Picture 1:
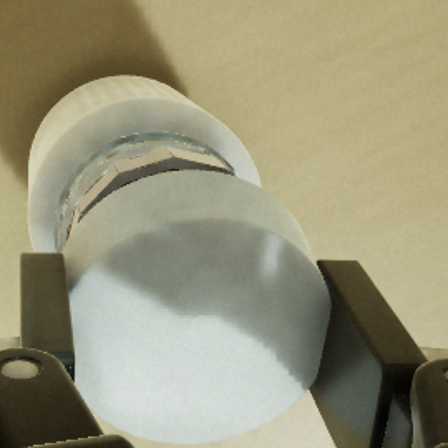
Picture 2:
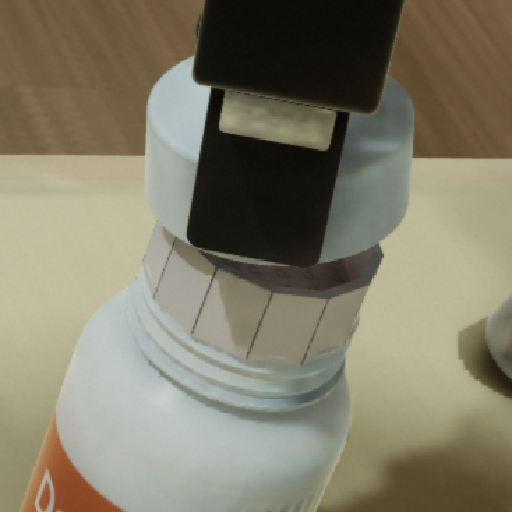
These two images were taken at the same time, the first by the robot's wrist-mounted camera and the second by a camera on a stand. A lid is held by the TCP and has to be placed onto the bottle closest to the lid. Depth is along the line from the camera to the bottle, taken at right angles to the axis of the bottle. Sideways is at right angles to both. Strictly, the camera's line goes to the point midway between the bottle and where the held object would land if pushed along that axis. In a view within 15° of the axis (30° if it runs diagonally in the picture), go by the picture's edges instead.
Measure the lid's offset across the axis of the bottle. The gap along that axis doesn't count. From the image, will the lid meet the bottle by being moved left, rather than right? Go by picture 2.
No

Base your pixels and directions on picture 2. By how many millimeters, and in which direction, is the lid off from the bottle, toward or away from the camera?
1 mm toward the camera

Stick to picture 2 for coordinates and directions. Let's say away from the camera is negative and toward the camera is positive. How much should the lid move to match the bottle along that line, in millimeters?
-1 mm

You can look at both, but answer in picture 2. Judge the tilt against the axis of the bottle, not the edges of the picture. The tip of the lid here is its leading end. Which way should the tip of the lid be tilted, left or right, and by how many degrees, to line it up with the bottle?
Left, 15 degrees

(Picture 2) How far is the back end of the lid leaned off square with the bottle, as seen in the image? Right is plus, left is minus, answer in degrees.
-15°
